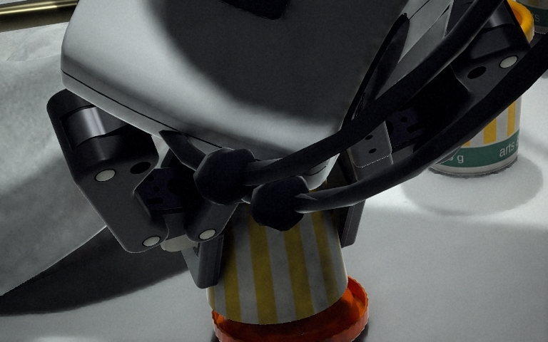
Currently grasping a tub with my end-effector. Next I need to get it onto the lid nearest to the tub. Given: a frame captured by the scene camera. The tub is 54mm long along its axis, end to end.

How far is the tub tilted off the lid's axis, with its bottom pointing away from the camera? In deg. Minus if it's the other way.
-1
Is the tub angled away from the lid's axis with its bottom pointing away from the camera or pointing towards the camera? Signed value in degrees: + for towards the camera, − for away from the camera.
1
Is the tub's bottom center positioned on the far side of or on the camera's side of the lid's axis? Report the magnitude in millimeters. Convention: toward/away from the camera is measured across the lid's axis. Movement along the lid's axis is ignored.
4.6 mm to the camera's side
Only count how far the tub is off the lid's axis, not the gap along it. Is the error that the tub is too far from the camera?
No
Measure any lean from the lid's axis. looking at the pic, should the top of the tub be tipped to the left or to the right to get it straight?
right
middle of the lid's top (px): (289, 301)
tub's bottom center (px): (277, 287)
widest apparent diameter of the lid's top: 125 px
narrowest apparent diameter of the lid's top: 65 px
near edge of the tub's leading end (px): (280, 323)
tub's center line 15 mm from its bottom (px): (271, 247)
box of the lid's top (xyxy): [227, 269, 352, 336]
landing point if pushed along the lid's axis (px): (279, 310)
